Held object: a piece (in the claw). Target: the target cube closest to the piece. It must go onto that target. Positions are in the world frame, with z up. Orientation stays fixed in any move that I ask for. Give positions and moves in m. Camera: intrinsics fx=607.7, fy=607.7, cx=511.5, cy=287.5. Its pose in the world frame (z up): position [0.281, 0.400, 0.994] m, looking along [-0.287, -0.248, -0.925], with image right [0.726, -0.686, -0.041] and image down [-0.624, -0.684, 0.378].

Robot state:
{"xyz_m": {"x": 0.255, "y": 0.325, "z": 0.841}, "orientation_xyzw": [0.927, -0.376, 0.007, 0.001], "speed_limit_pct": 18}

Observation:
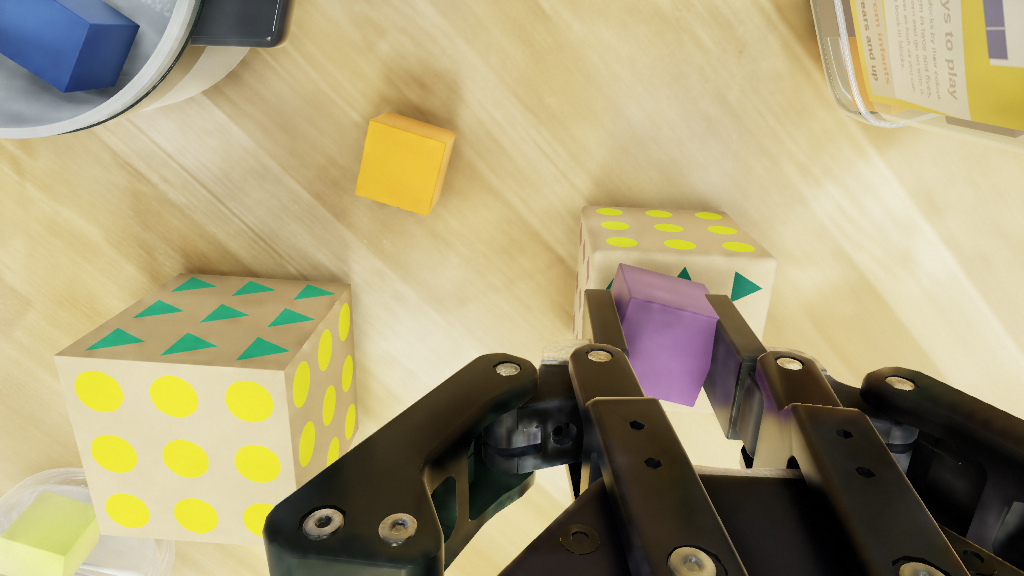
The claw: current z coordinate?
0.841 m
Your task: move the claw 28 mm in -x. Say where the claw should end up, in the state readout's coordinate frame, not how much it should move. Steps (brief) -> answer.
Now at {"x": 0.255, "y": 0.325, "z": 0.841}
Move by {"x": -0.028, "y": 0.000, "z": 0.000}
x: 0.255 - 0.028 = 0.227
y: 0.325 + 0.000 = 0.325
z: 0.841 + 0.000 = 0.841
Final answer: {"x": 0.227, "y": 0.325, "z": 0.841}
